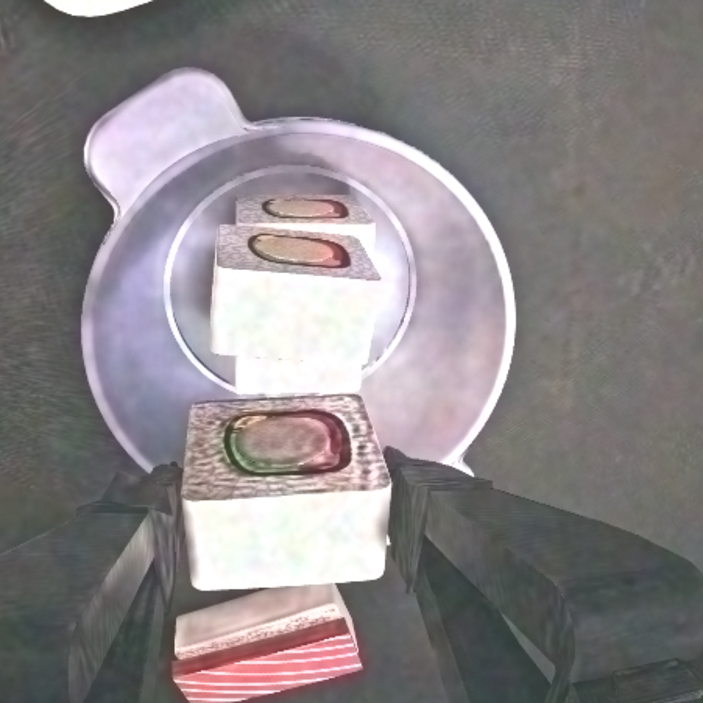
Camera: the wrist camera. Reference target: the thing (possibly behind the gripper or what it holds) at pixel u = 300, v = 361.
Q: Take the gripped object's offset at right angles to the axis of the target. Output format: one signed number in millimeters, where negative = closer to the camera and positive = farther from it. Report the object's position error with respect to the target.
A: -6.2
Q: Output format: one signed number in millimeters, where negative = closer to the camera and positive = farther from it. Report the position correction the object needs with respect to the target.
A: 6.2
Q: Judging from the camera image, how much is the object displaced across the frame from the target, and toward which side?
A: 9.0 mm toward the left
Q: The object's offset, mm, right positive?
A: -9.0 mm
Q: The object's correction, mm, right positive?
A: 9.0 mm
